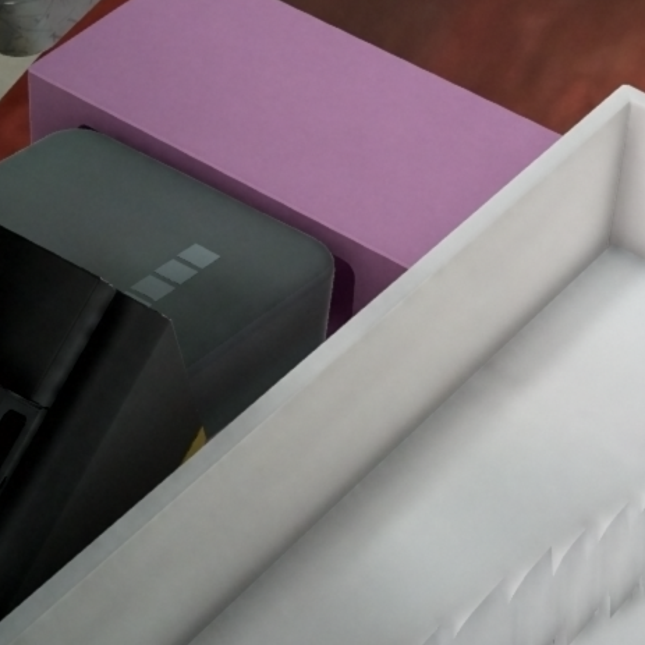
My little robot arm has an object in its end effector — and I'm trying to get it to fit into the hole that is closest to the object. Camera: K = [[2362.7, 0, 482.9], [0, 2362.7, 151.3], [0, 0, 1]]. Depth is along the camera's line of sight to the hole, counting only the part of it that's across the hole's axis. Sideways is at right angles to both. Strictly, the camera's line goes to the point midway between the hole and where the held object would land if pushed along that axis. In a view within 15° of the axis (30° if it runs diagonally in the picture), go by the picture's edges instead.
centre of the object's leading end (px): [206, 228]
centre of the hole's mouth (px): [211, 236]
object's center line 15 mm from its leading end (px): [158, 259]
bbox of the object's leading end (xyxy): [84, 122, 337, 338]
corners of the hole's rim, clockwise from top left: [76, 119], [356, 265], [349, 357], [78, 210]
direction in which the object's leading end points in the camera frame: [0.53, -0.37, 0.76]
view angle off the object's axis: 47°
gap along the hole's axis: 2 mm
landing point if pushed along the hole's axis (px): [211, 224]
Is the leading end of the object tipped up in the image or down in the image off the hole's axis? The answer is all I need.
down
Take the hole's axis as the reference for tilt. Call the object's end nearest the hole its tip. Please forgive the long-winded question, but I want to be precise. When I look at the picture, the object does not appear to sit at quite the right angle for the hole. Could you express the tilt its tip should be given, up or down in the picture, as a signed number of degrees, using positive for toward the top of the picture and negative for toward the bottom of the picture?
+4°
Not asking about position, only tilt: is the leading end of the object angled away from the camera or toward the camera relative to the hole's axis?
away
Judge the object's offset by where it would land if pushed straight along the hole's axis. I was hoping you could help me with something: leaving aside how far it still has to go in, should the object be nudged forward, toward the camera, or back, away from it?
back
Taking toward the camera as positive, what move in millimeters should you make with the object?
-3 mm
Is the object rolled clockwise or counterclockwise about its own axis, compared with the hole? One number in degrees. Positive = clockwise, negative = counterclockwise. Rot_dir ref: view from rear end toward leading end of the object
-1
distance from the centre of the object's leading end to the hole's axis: 3 mm
